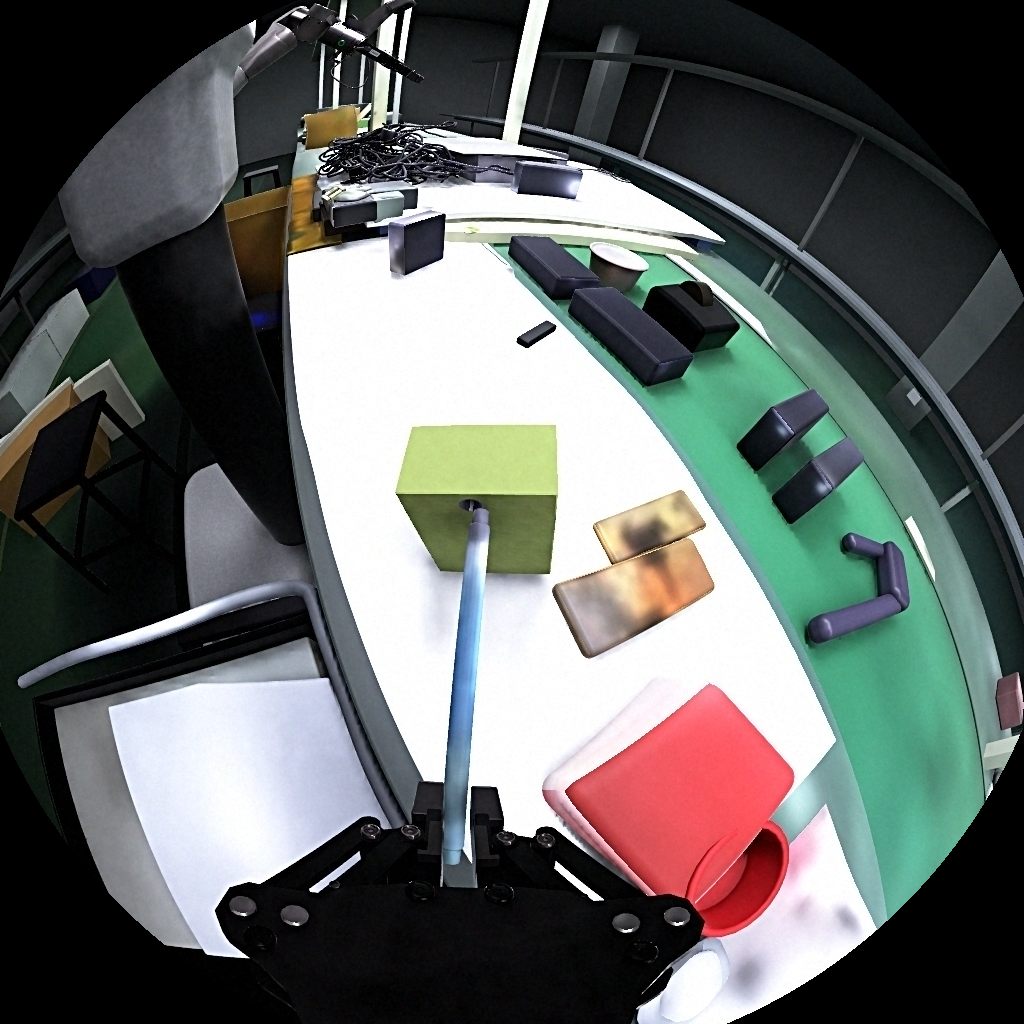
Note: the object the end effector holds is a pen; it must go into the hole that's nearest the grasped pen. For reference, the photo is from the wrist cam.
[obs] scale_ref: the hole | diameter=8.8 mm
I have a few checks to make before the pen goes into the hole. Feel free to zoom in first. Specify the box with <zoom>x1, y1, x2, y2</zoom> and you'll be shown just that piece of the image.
<zoom>430, 470, 530, 570</zoom>
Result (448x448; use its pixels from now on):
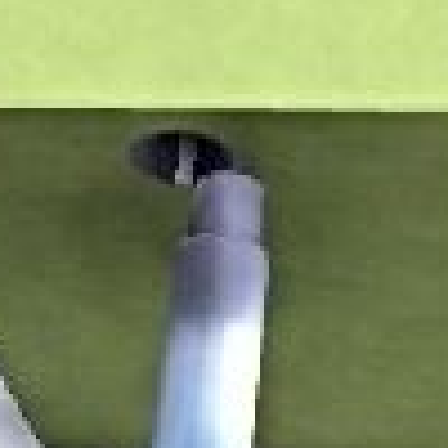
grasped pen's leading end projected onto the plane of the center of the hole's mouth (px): (233, 154)
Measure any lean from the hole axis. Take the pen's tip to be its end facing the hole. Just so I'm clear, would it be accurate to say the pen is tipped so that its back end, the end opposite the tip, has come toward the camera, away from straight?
No
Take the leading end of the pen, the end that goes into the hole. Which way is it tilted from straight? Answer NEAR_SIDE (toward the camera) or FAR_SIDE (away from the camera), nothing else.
NEAR_SIDE
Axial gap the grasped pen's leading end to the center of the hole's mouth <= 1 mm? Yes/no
no
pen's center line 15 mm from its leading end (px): (212, 347)
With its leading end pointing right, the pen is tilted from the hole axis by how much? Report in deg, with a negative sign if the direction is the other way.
1
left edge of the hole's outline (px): (135, 154)
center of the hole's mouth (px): (184, 160)
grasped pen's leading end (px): (229, 186)
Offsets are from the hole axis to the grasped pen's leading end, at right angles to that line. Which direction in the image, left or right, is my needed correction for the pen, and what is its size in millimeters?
Left, 4.2 mm
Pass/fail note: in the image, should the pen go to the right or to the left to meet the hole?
To the left
